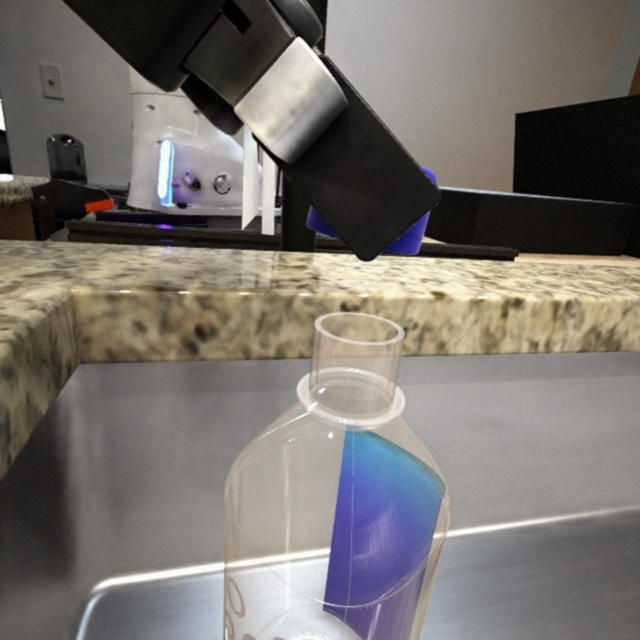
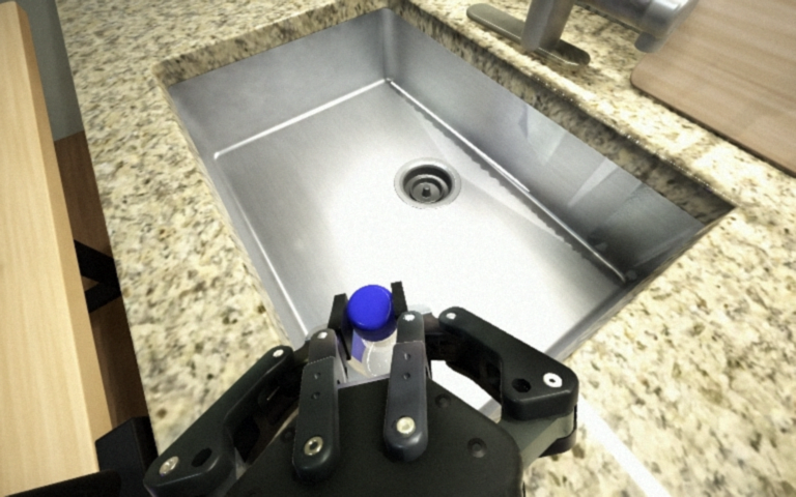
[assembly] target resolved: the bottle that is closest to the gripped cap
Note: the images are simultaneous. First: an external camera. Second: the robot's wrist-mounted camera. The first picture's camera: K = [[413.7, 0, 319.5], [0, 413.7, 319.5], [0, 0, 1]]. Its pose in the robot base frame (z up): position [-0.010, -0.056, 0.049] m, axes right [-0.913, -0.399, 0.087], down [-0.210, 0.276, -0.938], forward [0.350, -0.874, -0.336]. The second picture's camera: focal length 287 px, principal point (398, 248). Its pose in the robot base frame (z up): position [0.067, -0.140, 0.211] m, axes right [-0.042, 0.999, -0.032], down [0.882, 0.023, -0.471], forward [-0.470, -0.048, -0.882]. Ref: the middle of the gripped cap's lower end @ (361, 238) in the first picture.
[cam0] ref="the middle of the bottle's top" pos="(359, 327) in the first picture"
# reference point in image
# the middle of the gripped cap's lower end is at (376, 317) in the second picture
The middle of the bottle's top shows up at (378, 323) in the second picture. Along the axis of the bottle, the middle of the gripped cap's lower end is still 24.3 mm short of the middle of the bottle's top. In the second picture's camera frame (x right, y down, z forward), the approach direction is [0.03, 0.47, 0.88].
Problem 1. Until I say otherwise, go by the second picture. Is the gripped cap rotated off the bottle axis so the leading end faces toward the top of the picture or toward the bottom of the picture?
down
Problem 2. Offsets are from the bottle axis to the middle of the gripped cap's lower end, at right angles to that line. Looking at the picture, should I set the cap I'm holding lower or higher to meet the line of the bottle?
higher
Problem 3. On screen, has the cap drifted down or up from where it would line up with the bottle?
Down
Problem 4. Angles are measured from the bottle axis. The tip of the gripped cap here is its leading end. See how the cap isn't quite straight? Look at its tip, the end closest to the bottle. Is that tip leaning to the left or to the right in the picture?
Right
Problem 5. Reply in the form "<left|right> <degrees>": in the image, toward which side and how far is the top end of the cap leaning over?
left 4
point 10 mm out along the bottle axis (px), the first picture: (363, 292)
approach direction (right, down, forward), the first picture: [-0.09, 0.94, 0.34]
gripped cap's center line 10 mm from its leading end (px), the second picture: (373, 311)
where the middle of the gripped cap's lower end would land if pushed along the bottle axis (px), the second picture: (379, 326)
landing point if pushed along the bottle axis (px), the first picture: (351, 325)
